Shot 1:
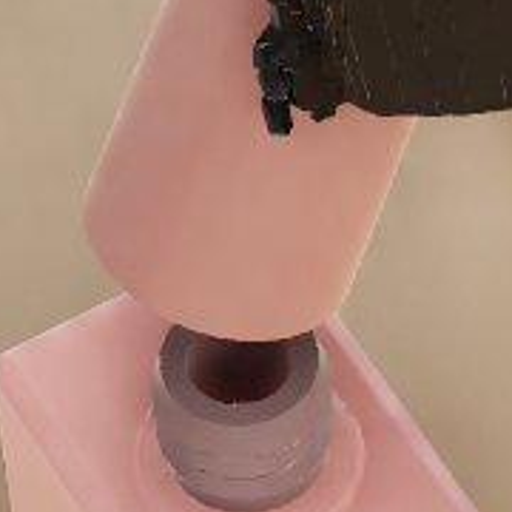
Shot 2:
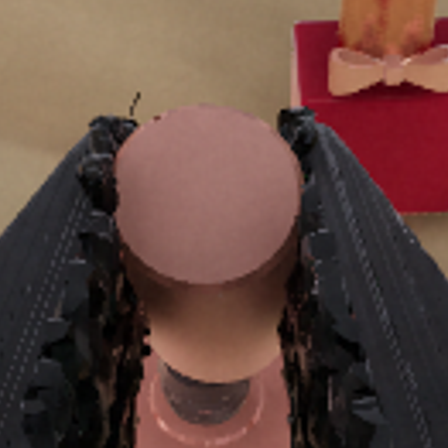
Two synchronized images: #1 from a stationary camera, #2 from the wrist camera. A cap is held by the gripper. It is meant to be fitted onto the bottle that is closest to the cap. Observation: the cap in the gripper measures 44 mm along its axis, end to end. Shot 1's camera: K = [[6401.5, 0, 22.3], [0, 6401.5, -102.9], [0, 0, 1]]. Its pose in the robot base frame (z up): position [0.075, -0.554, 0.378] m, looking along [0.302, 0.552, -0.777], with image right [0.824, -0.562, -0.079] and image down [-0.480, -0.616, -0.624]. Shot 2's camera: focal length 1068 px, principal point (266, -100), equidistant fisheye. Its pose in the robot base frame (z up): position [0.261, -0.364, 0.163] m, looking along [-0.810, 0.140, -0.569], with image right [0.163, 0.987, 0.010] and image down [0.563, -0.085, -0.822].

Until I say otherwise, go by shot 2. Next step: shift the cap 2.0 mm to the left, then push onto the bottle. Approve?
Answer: No. Tilt the cap's rear end 22° further from the camera, pivoting on its leading end. Then make that move, and push it straight on.
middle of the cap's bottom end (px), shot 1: (218, 237)
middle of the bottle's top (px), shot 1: (239, 359)
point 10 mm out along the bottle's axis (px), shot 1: (230, 266)
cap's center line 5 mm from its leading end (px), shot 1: (241, 180)
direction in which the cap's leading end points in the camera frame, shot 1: [-0.26, 0.73, 0.64]
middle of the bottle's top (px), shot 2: (203, 353)
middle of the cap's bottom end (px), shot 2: (218, 309)
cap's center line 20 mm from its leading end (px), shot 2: (213, 268)
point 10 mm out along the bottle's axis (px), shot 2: (200, 309)
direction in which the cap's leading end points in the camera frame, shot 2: [-0.02, 0.55, 0.83]
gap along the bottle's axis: 10.4 mm
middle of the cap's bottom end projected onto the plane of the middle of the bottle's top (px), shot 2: (220, 355)
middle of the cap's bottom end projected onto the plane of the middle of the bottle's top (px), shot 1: (227, 335)
